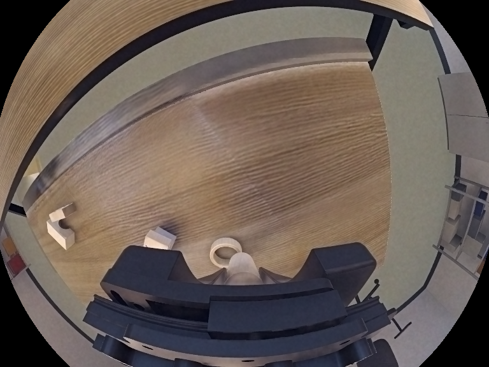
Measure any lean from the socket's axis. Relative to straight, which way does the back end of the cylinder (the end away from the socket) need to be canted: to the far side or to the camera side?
Far side
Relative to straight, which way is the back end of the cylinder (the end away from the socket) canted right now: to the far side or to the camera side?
Camera side
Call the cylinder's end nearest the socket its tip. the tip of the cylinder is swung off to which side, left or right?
right
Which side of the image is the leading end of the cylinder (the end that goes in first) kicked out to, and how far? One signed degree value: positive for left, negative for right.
-2°
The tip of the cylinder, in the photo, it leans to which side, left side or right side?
right
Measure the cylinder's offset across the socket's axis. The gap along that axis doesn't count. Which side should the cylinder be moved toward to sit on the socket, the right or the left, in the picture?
left
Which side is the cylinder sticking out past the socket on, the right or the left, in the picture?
right
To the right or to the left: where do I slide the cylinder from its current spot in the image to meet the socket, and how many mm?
To the left, 19.2 mm
